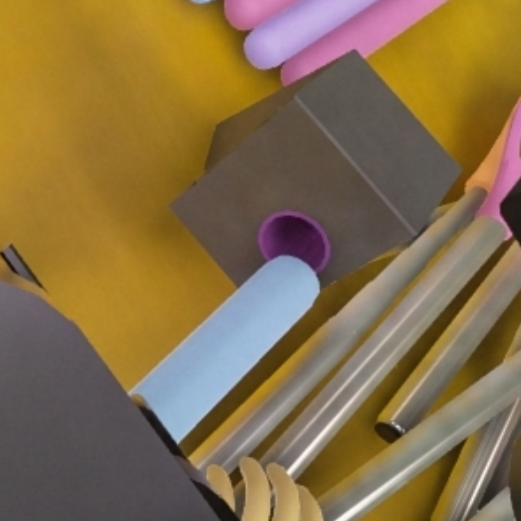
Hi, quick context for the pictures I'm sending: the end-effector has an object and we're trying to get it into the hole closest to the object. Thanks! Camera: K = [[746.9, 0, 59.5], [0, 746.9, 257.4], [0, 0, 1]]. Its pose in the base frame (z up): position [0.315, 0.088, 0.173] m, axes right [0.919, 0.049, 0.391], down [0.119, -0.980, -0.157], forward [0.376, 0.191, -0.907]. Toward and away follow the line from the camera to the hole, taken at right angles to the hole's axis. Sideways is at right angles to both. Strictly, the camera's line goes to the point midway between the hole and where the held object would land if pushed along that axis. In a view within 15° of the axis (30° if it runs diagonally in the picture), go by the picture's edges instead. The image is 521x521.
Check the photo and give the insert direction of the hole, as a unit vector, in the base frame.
[0.75, 0.60, -0.28]
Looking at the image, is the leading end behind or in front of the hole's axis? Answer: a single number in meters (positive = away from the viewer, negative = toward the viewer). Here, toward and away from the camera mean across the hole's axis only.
0.0017
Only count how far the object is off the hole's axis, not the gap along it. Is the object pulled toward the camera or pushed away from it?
pushed
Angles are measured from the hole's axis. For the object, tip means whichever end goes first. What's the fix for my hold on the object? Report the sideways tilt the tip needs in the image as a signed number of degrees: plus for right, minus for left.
-3°
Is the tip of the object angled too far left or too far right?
Too far right
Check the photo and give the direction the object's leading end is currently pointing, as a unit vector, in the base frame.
[0.74, 0.67, 0.01]
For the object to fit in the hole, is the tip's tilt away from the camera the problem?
No
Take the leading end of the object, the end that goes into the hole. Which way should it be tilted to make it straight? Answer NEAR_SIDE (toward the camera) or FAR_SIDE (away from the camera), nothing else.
FAR_SIDE
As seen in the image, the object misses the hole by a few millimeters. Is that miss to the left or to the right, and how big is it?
To the right, 4.9 mm
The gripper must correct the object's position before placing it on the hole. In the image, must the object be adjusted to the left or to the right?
To the left
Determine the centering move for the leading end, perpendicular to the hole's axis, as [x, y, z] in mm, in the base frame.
[-3.3, 4.0, -0.4]
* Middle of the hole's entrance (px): [293, 244]
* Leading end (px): [297, 275]
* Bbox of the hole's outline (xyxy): [262, 215, 325, 273]
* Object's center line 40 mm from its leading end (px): [173, 397]
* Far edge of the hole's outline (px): [275, 264]
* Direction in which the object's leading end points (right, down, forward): [0.72, -0.57, 0.40]
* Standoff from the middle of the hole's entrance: 0.0051 m
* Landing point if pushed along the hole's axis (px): [306, 264]
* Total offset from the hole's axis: 0.0052 m
